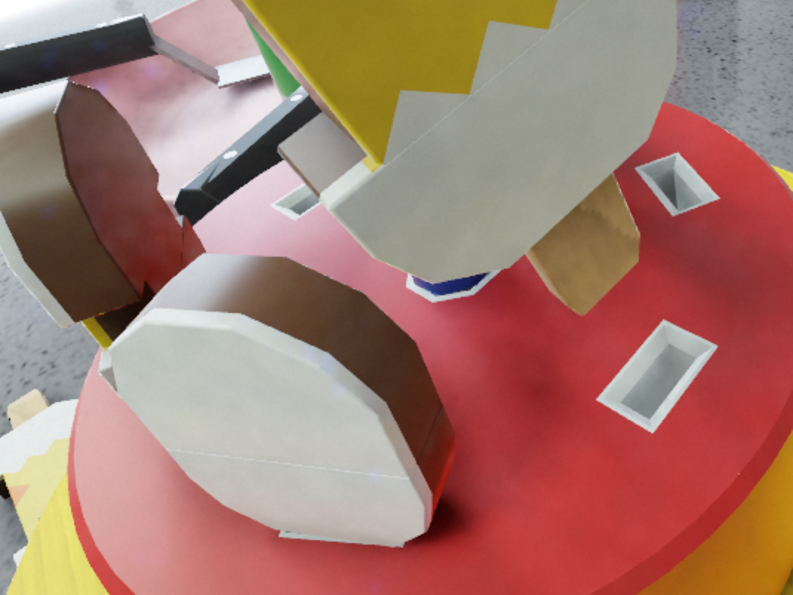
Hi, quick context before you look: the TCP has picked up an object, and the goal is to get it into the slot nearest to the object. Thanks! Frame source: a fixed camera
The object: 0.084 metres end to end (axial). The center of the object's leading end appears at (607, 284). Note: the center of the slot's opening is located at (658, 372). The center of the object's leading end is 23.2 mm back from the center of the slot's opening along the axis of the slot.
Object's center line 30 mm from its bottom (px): (474, 39)
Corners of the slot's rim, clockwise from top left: (665, 328), (706, 348), (650, 421), (608, 397)
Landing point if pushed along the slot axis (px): (634, 432)

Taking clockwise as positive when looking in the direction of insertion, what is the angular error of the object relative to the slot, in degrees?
12.4°

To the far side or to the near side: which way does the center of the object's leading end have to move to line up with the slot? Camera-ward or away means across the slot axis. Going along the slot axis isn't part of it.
Far side

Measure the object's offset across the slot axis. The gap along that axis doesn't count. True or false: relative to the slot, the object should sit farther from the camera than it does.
True

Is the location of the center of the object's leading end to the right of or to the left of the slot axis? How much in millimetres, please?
Left, 3.8 mm

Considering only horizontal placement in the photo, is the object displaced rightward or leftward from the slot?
It's displaced leftward.

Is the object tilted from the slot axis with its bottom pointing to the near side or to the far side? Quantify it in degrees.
Far side, 11.9 deg

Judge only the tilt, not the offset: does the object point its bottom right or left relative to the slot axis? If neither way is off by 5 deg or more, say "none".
Right
